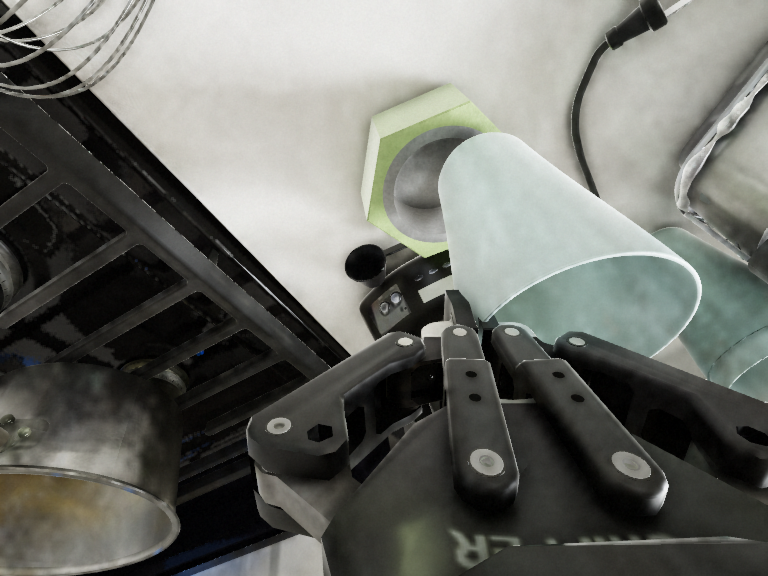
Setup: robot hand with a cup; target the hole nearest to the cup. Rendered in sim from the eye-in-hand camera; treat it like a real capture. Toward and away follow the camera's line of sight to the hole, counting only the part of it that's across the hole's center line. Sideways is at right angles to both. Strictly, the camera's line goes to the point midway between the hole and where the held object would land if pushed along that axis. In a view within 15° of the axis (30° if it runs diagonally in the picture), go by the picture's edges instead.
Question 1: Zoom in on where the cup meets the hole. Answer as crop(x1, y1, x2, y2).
crop(230, 0, 590, 360)
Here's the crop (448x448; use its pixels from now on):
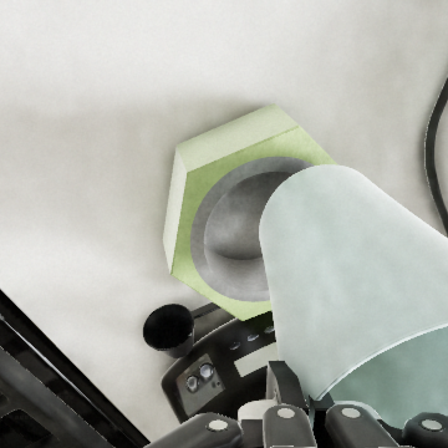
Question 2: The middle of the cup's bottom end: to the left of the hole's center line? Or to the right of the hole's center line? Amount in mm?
Right, 24 mm
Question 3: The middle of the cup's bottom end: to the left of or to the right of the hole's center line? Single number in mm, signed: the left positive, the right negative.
-24
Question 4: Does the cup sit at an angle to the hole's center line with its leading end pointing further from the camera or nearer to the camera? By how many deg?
Nearer, 3°
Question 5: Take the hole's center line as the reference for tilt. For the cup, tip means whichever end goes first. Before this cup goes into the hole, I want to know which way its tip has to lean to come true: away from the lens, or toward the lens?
Away from the lens
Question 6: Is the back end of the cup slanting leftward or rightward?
It slants leftward.
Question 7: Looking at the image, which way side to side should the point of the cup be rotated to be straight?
Left
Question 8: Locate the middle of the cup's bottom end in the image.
(314, 219)
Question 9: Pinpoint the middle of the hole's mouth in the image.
(267, 236)
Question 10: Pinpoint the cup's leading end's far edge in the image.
(338, 255)
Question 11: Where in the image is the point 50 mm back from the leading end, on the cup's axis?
(348, 277)
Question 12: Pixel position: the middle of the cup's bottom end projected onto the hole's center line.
(272, 246)
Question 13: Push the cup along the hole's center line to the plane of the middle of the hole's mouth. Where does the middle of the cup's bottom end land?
(307, 209)
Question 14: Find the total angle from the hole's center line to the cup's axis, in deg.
5°
